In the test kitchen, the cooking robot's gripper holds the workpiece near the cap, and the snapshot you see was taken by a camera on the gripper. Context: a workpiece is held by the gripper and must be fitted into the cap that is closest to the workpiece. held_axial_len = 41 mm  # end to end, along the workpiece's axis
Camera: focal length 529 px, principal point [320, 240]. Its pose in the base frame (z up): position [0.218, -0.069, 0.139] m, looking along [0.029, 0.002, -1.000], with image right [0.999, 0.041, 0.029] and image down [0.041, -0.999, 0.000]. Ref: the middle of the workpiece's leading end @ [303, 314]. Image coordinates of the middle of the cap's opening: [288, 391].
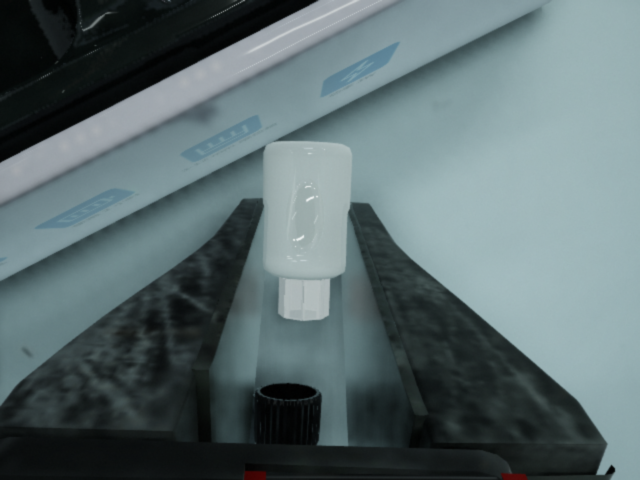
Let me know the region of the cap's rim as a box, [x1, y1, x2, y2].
[260, 383, 316, 399]

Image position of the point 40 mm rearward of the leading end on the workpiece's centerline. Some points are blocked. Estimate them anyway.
[308, 147]

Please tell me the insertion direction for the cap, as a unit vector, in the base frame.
[0.00, -1.00, 0.00]

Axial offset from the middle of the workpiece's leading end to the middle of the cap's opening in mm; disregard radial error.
18.8 mm

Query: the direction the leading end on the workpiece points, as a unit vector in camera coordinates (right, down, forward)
[-0.03, 0.99, 0.11]

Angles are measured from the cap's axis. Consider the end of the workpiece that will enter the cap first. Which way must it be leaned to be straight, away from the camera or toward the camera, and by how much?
Toward the camera, 6°

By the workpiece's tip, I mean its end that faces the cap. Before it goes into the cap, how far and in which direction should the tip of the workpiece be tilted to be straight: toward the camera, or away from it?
6° toward the camera

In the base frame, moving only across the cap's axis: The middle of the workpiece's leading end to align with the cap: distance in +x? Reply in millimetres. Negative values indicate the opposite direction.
-2.9

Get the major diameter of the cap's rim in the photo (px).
57 px

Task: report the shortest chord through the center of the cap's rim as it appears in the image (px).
16 px

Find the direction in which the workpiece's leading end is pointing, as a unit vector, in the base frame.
[0.01, -0.99, -0.11]

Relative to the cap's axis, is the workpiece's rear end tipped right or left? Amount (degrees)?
left, 1°

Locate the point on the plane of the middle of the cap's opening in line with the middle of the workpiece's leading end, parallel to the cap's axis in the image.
[300, 391]

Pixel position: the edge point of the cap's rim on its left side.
[259, 390]

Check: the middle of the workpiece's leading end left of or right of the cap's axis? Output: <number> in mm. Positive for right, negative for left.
2.9

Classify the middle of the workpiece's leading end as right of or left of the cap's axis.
right
